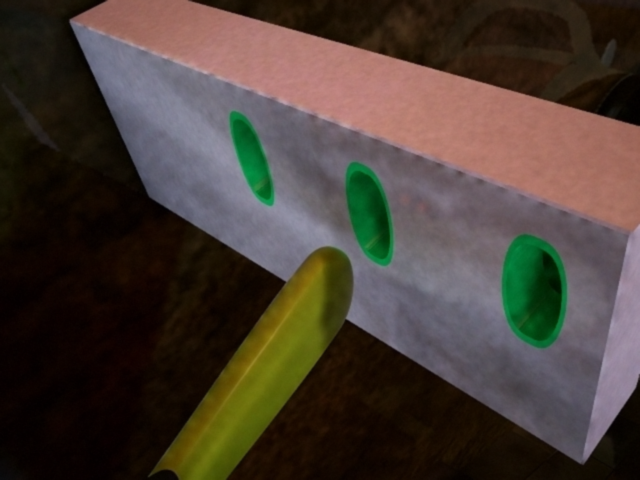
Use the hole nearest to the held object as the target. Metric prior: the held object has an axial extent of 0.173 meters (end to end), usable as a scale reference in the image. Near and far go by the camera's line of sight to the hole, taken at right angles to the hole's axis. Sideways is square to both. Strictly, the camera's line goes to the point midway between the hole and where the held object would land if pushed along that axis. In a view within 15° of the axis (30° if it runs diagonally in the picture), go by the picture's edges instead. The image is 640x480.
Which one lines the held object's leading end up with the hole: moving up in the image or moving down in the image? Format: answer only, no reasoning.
Up

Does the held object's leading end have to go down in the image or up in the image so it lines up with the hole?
Up

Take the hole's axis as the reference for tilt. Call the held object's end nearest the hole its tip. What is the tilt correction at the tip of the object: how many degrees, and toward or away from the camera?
8° toward the camera

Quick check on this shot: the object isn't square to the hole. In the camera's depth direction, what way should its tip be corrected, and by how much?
Toward the camera, 8°

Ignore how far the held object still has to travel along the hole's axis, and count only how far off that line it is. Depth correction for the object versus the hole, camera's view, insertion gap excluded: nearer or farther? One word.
nearer

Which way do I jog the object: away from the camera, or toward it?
toward

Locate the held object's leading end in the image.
(346, 264)

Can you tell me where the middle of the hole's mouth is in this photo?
(369, 217)

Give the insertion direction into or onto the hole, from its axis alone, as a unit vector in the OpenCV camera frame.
[0.68, -0.58, 0.45]

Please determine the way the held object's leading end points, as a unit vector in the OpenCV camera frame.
[0.52, -0.64, 0.57]

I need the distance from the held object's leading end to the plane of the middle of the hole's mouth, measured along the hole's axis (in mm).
9

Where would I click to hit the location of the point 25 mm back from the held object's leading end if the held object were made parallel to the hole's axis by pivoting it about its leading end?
(266, 336)

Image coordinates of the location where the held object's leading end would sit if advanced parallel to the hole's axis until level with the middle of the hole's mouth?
(372, 240)
